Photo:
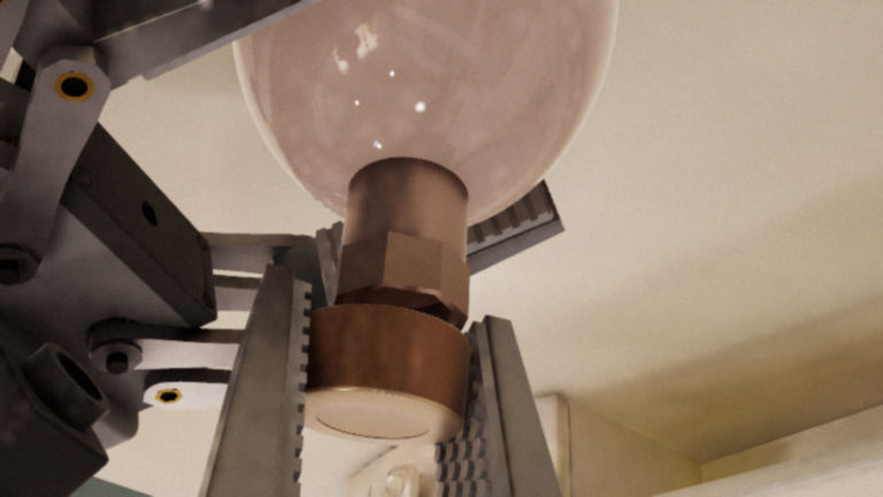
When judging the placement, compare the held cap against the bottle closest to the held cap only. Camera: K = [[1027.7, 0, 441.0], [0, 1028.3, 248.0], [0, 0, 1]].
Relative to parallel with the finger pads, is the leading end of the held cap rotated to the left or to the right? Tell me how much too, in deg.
0°
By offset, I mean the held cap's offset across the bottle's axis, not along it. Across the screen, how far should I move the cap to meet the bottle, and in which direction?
1.9 mm to the right
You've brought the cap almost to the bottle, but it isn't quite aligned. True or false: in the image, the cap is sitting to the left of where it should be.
True
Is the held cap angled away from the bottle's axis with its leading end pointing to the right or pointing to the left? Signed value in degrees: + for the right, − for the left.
2
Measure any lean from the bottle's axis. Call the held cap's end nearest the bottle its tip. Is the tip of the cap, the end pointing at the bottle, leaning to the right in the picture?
Yes
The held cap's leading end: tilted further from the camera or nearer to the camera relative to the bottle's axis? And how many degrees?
9° nearer
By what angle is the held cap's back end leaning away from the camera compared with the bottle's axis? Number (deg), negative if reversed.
9
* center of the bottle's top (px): (396, 320)
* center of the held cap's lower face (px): (383, 337)
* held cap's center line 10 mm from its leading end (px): (376, 394)
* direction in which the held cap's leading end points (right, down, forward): [0.10, -0.89, 0.44]
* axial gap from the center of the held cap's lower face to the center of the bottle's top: 3.4 mm
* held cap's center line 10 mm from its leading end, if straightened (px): (378, 391)
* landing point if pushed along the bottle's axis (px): (385, 319)
